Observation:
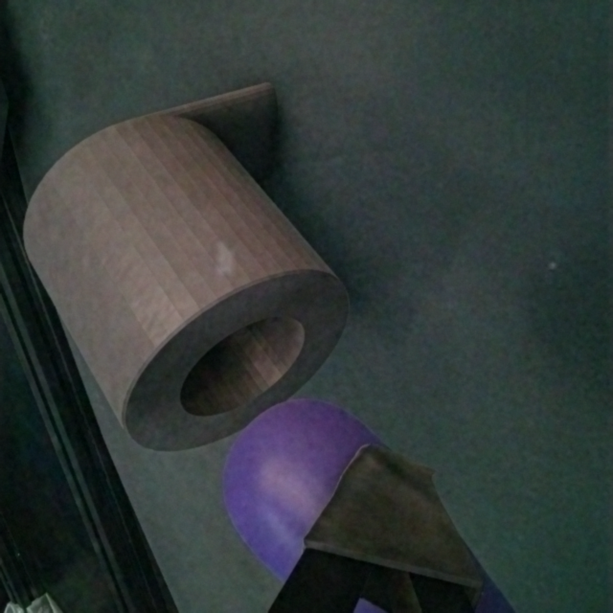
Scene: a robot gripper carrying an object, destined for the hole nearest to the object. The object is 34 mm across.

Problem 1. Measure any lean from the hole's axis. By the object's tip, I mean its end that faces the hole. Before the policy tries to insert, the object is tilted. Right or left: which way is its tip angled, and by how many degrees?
Left, 9.7 degrees
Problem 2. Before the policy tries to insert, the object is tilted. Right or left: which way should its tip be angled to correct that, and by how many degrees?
Right, 9.7 degrees
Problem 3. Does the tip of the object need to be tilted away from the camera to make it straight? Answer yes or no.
yes
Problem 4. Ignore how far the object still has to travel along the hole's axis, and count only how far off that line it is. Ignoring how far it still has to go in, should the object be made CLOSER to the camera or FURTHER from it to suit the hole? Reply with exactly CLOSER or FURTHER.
FURTHER
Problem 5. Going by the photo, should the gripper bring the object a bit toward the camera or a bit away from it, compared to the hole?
A bit away from the camera, 17.7 mm.
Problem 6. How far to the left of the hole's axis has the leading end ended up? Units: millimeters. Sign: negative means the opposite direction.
6.1
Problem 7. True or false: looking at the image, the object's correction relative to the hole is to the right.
True
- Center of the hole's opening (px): [244, 368]
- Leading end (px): [252, 427]
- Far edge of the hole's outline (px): [261, 394]
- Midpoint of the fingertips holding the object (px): [350, 509]
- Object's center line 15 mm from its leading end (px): [300, 476]
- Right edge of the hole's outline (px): [303, 327]
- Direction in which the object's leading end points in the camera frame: [-0.69, -0.62, 0.37]
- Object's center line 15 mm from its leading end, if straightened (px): [290, 483]
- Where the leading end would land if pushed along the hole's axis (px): [203, 353]
